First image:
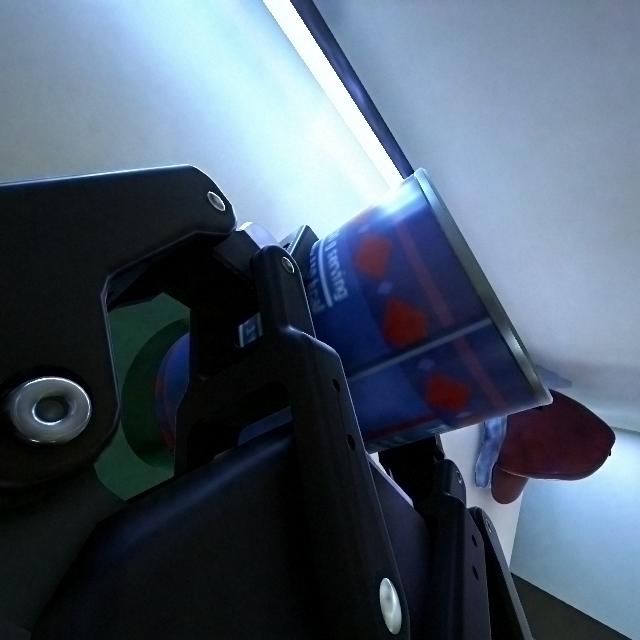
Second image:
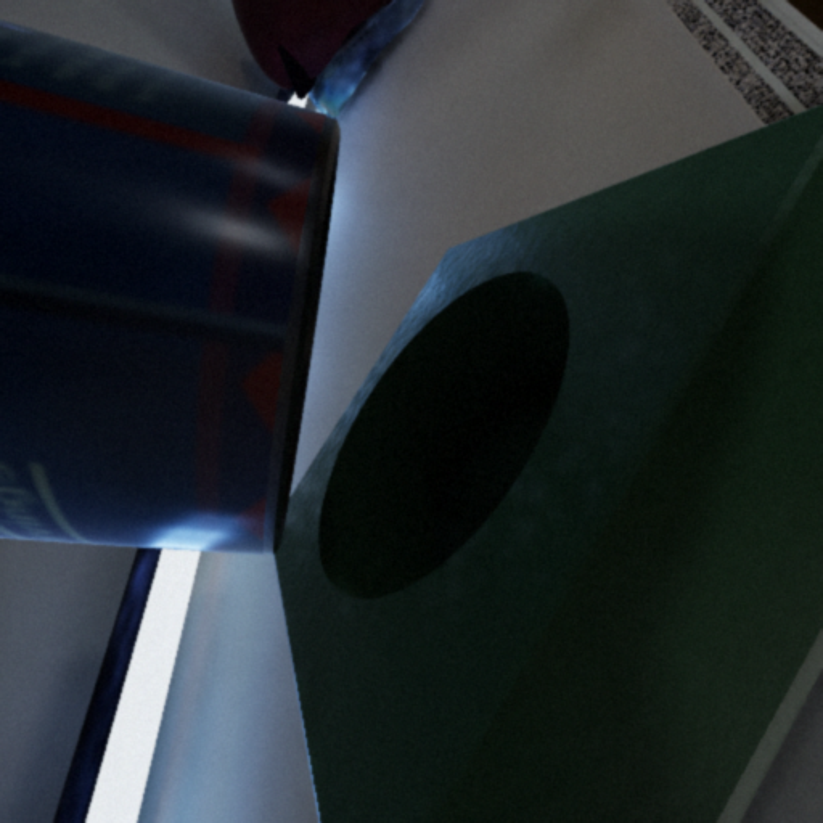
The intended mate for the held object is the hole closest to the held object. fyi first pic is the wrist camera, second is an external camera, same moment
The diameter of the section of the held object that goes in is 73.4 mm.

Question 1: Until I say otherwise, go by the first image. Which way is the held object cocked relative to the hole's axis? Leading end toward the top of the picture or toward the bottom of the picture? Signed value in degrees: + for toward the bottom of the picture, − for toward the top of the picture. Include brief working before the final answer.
Leading end at (232, 401)
50 mm back along its center line: (317, 360)
If it were straight, that would be at (326, 420)
The difference has a component of 56.9 px toward the top of the picture
At about 2.69 px/mm, that's 56.9 / 2.69 = 21.2 mm
Its back end leans asin(21.2 / 50) = 25° that way, so its leading end points toward the bottom of the picture
=> 25
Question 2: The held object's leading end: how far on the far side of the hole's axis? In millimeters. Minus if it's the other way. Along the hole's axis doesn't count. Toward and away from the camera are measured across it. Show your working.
The first image: leading end at (232, 401), hole at (199, 391)
The second image: leading end at (310, 349), hole at (418, 418)
Let g be the gap along the axis, d the offset away from the first image's camera, and s the offset downward in the first image
s ≈ 2.0 mm
In the first image it looks 14.9 mm out along the axis: 0.63 g + 0.78 d - 0.01 s = 14.9
In the second image it looks 23.9 mm out along the axis: 0.91 g + 0.34 d - 0.24 s = 23.9
Solving: g = 28.1 mm, d = -3.6 mm
=> -3.6
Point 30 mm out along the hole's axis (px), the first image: (241, 399)
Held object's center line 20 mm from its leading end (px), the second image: (194, 329)
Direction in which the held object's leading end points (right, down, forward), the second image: [0.96, 0.14, 0.22]
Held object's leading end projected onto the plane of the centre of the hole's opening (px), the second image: (423, 423)
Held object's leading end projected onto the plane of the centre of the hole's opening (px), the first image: (193, 393)
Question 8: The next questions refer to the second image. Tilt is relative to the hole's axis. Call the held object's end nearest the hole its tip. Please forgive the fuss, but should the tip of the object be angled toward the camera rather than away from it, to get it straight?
No
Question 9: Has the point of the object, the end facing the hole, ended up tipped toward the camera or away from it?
Toward the camera
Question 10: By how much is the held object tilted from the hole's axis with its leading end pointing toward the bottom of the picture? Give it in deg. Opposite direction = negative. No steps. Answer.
-24
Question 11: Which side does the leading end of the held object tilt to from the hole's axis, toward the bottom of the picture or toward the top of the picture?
Up
